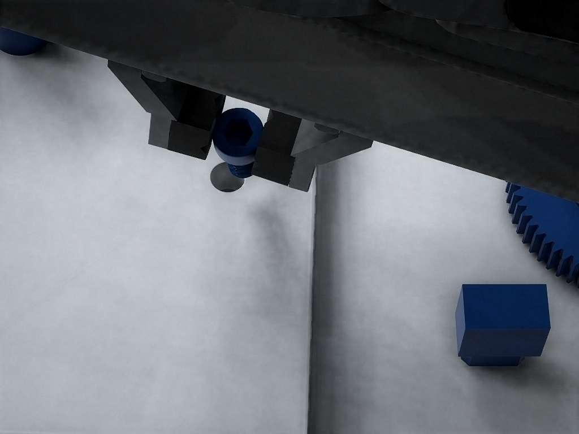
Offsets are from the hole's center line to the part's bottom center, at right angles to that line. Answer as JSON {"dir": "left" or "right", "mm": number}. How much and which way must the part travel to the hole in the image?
{"dir": "left", "mm": 4.0}
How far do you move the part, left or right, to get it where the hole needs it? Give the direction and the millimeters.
4.0 mm left
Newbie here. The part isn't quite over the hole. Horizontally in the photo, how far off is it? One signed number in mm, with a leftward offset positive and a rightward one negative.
-4.0 mm
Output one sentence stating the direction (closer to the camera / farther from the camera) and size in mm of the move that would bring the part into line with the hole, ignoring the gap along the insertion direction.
Move it 1.4 mm farther from the camera.
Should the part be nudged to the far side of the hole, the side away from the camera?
Yes
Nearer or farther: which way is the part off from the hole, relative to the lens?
Nearer
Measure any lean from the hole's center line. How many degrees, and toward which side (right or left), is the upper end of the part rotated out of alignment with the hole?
3° to the left
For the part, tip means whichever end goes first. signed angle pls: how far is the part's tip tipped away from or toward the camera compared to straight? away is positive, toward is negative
+16°
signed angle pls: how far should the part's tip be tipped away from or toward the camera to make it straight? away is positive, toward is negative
-16°
